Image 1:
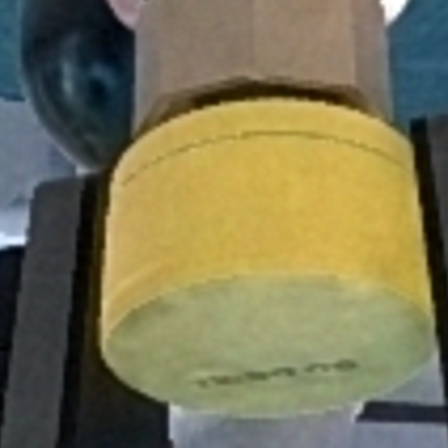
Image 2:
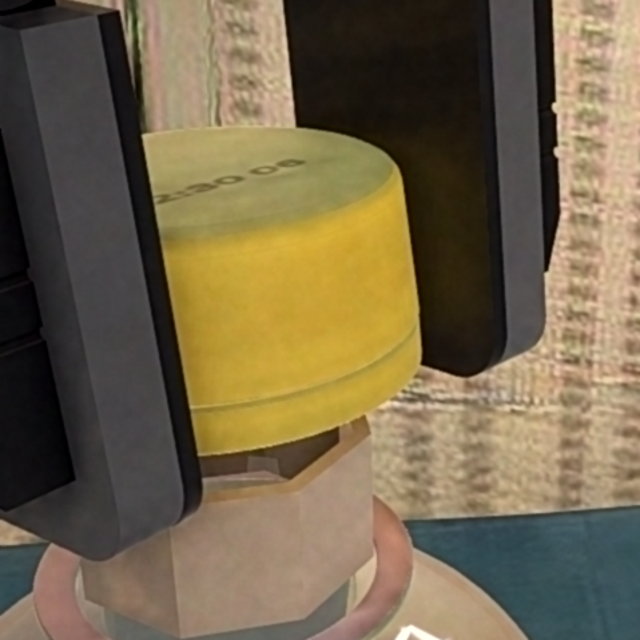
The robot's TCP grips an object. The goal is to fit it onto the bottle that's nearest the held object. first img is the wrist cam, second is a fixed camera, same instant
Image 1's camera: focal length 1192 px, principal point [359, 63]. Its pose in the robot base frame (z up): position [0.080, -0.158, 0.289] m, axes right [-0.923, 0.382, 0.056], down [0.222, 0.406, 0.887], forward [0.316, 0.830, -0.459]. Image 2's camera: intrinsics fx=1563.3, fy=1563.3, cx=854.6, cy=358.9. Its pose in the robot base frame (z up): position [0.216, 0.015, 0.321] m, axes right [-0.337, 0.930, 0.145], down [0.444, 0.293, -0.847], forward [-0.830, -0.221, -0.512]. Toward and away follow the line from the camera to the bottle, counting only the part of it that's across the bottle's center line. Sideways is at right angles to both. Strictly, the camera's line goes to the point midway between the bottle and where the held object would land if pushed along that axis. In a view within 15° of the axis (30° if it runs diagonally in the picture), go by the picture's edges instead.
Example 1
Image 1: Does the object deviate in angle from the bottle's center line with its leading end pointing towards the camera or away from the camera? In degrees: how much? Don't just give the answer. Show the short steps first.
Leading end at [271, 189]
10 mm back along its center line: [273, 282]
If it were straight, that would be at [273, 290]
The difference has a component of 5.8 px towards the camera
At about 3.22 px/mm, that's 5.8 / 3.22 = 1.8 mm
Its back end leans asin(1.8 / 10) = 10° that way, so its leading end points away from the camera
=> 10° away
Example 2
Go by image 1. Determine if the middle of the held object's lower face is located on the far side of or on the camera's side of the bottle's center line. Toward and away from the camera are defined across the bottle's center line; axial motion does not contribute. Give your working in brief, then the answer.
Image 1: leading end at [271, 189], bottle at [263, 132]
Image 2: leading end at [232, 374], bottle at [219, 418]
Let g be the gap along the axis, d the offset away from image 1's camera, and s the offset to the right in image 1
s ≈ 0.6 mm
In image 1 it looks 5.5 mm out along the axis: 0.91 g + 0.41 d = 5.5
In image 2 it looks 3.6 mm out along the axis: 0.83 g - 0.51 d + 0.22 s = 3.6
Solving: g = 5.3 mm, d = 1.8 mm
=> Far side
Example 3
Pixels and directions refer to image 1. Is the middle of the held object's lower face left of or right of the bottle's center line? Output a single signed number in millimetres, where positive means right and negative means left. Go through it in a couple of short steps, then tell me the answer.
Leading end at [271, 189], bottle at [263, 132]
Gap along the axis ≈ 5.2 mm
Pushed straight on, it lands at [270, 139]
Its miss has a component of 6.2 px right
Scale that way ≈ 10.26 px/mm
Offset = 6.2 / 10.26 = 0.6 mm
=> 0.6
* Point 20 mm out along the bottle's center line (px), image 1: [267, 336]
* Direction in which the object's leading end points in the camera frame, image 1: [-0.06, -0.79, 0.61]
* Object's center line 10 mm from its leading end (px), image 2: [214, 259]
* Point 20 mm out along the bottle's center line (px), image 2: [203, 206]
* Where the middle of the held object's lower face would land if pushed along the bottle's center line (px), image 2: [236, 426]
